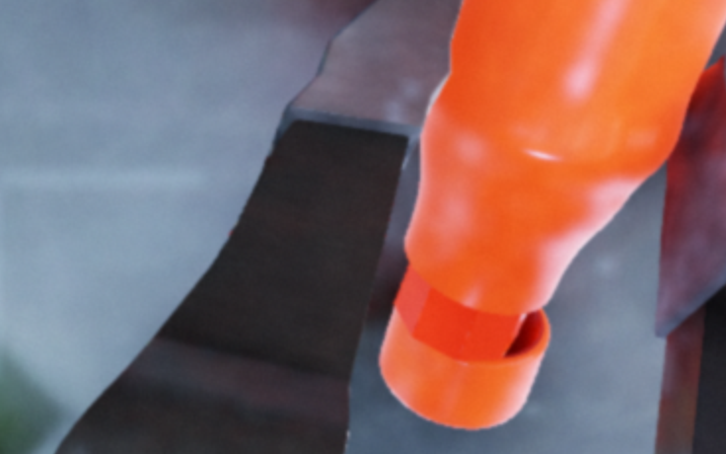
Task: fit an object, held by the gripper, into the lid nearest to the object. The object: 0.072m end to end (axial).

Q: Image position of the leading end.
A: [455, 320]

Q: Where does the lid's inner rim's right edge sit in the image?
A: [539, 332]

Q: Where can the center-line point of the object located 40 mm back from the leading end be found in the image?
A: [573, 43]

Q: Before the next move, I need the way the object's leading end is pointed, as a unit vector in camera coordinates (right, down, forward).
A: [-0.31, 0.77, 0.55]

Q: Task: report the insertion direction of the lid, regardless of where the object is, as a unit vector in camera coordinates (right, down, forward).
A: [-0.25, 0.77, 0.58]

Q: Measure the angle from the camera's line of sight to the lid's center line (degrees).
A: 53.4 deg

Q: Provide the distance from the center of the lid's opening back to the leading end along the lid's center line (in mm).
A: 3.0 mm

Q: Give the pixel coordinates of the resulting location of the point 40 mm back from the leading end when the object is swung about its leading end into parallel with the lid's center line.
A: [551, 40]

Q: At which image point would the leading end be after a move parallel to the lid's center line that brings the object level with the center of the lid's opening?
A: [449, 338]

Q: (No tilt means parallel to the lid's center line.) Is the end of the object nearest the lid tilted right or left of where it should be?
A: left

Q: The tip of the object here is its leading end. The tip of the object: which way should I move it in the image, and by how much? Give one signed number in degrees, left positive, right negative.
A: -3.4°

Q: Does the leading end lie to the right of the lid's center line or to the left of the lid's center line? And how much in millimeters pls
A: Left, 2.0 mm

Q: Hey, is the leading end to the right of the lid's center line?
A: No

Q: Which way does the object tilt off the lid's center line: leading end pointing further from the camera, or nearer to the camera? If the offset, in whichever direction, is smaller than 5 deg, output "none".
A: none

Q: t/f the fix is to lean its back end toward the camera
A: true

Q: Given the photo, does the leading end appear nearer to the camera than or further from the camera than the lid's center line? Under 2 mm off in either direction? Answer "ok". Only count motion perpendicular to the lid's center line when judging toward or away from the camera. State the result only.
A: Nearer

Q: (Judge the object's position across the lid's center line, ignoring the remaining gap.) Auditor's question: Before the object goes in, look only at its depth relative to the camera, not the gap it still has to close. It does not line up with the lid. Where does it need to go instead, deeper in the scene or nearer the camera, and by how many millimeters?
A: Deeper in the scene, 7.4 mm
